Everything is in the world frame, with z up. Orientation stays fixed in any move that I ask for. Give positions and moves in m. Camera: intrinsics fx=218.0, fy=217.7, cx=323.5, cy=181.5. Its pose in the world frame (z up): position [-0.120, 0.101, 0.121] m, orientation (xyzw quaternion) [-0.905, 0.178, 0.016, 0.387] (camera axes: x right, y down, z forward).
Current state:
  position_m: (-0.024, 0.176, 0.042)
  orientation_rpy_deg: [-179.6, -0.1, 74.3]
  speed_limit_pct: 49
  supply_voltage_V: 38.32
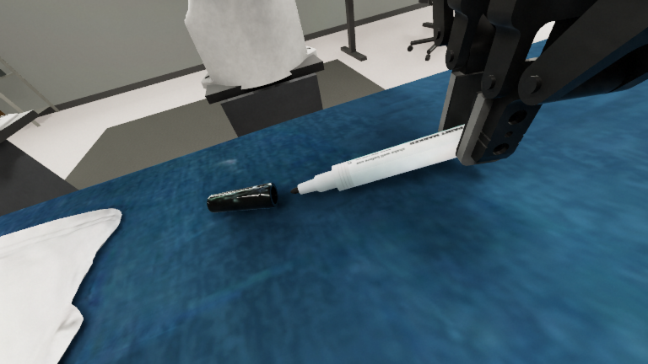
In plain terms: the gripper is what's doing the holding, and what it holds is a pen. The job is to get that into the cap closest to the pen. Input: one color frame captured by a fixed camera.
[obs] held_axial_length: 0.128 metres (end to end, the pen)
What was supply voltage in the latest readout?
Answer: 38.32 V
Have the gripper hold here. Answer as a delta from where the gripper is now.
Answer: (0.000, 0.000, 0.000)
